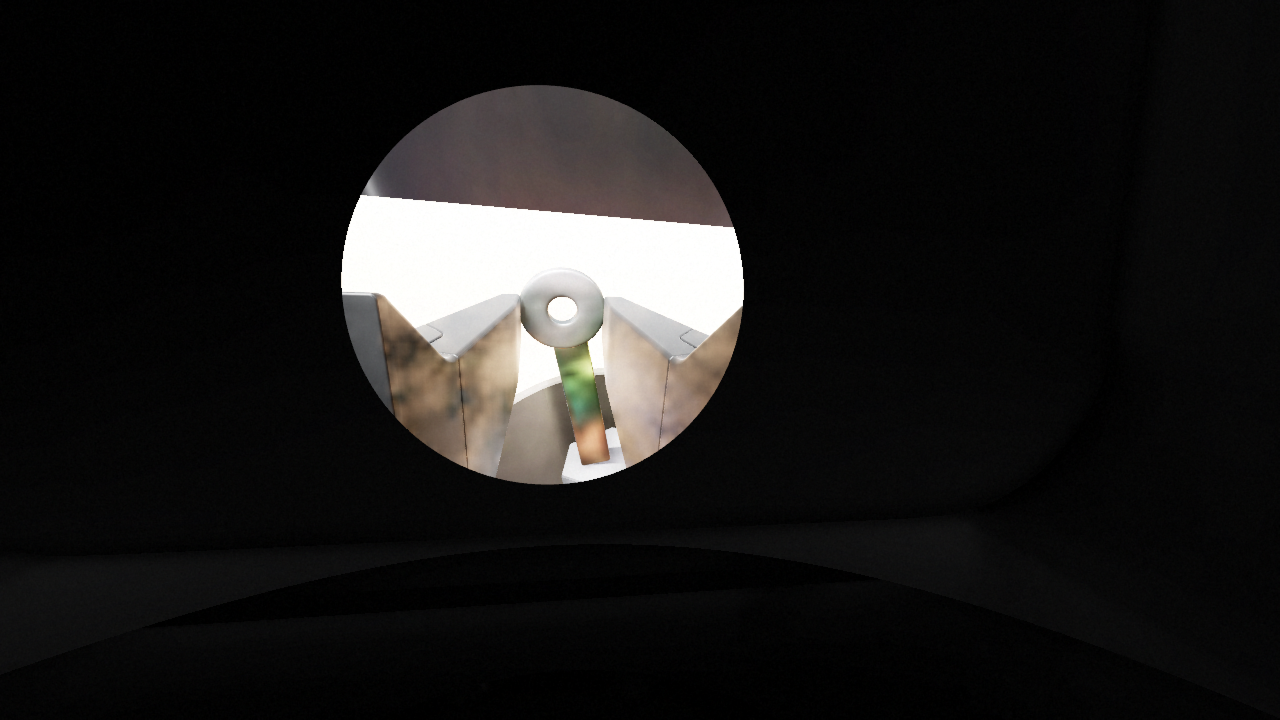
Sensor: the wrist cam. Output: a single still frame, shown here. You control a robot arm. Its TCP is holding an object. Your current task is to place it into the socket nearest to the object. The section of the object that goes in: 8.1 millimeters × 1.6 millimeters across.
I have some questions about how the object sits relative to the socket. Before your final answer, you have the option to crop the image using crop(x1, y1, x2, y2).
crop(540, 360, 710, 530)
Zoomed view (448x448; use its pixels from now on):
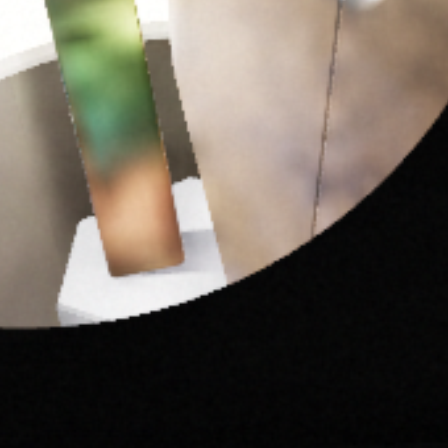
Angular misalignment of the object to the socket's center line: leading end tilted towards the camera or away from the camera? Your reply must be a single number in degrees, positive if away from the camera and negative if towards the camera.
3
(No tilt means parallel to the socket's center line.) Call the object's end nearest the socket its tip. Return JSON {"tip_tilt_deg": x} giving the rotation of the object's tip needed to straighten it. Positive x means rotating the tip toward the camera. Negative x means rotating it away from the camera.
{"tip_tilt_deg": 3}
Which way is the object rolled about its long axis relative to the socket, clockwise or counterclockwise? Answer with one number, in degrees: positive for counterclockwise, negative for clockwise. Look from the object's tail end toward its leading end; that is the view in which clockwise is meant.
10
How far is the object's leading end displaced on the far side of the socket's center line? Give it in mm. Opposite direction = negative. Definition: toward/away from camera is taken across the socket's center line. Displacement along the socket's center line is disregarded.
-3
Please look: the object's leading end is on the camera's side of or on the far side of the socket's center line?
camera's side
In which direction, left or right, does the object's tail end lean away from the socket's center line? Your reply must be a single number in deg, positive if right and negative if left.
-1
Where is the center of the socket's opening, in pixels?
[179, 251]
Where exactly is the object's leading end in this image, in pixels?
[148, 270]
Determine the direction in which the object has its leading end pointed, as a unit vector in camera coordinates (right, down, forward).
[0.13, 0.86, 0.49]
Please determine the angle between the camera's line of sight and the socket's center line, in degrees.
54°
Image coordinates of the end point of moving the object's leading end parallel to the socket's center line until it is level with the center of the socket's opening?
[149, 274]
